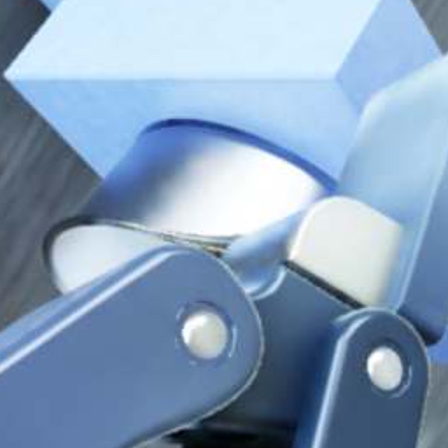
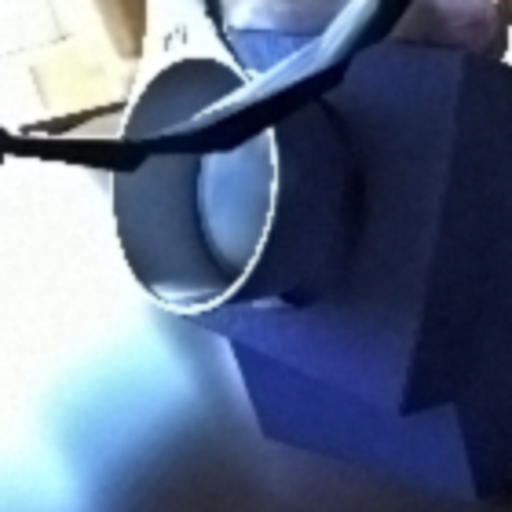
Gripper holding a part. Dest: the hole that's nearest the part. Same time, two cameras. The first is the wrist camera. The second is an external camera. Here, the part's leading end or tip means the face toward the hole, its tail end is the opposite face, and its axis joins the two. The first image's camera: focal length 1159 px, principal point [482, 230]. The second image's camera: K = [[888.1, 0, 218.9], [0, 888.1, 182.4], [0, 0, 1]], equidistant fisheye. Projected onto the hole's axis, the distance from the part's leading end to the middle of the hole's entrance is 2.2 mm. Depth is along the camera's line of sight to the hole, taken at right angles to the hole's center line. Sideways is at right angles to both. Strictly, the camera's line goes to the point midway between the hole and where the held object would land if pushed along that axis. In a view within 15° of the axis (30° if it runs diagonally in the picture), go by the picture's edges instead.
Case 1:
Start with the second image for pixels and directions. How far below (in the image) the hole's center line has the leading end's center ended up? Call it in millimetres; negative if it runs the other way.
-2
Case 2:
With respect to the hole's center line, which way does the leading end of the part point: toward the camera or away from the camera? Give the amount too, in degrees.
1.1° toward
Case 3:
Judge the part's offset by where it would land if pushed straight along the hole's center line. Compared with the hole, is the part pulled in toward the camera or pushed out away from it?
Pushed out
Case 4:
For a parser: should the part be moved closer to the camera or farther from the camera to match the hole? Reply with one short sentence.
It should be moved closer to the camera.
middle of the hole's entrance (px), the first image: [268, 219]
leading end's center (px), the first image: [263, 220]
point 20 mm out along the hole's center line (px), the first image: [216, 307]
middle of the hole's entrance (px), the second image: [275, 197]
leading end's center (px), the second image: [263, 188]
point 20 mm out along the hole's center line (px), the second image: [213, 196]
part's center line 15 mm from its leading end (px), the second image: [216, 184]
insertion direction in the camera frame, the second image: [0.74, 0.02, 0.67]
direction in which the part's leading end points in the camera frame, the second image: [0.75, 0.06, 0.66]
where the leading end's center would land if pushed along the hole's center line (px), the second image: [269, 188]
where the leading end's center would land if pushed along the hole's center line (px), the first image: [268, 211]
